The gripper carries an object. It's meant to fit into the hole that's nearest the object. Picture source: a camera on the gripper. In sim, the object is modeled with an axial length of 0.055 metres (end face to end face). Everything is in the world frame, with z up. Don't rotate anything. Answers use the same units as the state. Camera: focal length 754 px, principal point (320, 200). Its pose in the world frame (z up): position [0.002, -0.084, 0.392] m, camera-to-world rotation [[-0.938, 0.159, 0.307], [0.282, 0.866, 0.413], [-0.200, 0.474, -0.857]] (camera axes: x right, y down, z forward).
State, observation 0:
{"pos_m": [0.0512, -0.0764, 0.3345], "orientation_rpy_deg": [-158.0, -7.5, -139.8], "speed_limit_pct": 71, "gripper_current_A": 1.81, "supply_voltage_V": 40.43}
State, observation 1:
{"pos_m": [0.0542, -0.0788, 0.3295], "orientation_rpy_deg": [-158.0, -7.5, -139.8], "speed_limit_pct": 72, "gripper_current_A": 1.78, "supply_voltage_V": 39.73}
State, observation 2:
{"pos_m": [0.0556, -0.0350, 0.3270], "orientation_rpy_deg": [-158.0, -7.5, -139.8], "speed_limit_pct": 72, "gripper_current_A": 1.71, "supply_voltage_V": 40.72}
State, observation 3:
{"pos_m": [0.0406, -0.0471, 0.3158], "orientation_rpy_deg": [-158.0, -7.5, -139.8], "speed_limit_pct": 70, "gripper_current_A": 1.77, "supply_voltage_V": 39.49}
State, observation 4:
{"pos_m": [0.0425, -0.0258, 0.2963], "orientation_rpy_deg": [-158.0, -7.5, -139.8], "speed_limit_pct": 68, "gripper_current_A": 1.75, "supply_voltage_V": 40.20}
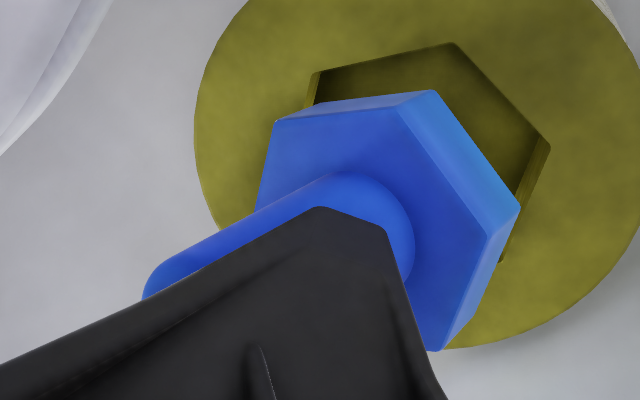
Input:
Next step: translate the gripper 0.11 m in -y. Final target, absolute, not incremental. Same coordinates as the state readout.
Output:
[0.0425, -0.1358, 0.2963]
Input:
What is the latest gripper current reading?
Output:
1.75 A
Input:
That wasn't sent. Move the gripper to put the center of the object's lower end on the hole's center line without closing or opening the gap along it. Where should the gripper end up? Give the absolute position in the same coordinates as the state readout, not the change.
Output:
[0.0405, -0.0272, 0.2963]
